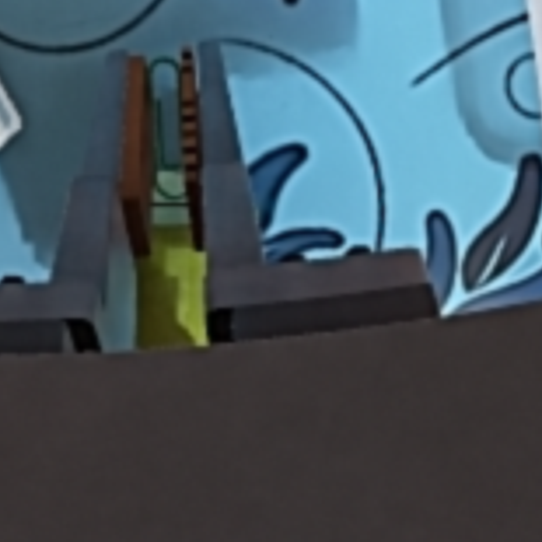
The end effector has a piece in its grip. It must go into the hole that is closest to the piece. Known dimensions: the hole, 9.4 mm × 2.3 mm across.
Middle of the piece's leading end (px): (174, 200)
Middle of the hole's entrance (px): (165, 204)
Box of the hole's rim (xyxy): [142, 202, 189, 206]
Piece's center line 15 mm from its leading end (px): (170, 128)
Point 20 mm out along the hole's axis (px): (166, 106)
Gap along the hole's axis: 0.14 cm
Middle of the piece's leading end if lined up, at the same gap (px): (165, 197)
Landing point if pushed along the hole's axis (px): (174, 207)
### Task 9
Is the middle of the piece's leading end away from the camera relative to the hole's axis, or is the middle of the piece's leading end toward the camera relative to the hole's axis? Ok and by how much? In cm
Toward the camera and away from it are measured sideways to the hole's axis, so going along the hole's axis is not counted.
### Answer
Can't tell exactly from this view: somewhere between 1.00 cm toward and 0.20 cm away. A closer look or another angle would help.
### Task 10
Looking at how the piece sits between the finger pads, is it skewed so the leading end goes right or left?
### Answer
Left
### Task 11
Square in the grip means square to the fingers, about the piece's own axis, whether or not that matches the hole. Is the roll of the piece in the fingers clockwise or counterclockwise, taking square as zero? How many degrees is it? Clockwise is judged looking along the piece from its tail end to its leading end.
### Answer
Unclear from this view: somewhere between 33° clockwise and 7° counterclockwise. A closer look or another angle would help.
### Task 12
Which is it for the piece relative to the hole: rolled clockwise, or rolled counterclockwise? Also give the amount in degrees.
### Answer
Unclear from this view: somewhere between 22° clockwise and 18° counterclockwise. I'd look again from closer, or from another side.
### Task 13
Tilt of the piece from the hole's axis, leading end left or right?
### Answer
Right
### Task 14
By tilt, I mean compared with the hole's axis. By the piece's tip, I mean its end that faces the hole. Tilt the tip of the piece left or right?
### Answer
Left
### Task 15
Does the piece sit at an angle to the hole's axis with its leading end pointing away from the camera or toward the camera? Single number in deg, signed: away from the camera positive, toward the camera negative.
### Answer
8
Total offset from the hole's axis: 0.27 cm
